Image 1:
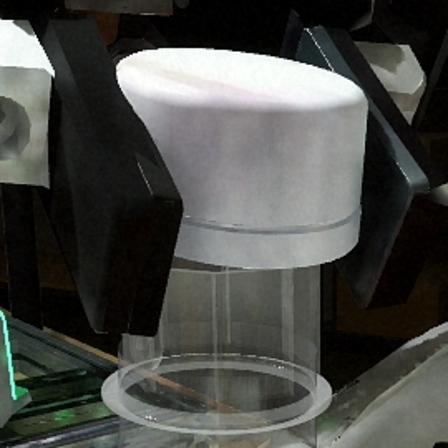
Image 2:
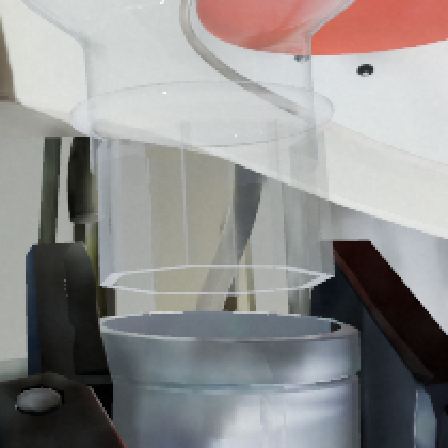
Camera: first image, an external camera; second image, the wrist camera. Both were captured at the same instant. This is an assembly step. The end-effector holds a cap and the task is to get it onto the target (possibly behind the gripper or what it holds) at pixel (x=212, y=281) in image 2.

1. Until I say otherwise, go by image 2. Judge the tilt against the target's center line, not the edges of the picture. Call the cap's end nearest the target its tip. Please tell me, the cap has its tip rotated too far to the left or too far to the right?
Too far to the right.
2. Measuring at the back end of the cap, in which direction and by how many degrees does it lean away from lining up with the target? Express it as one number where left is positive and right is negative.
+1.8°
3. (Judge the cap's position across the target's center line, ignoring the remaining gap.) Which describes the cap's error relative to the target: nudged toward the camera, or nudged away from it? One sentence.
It's nudged away from the camera.
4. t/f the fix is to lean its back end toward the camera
true
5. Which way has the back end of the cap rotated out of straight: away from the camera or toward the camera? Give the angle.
Away from the camera, 11.8°
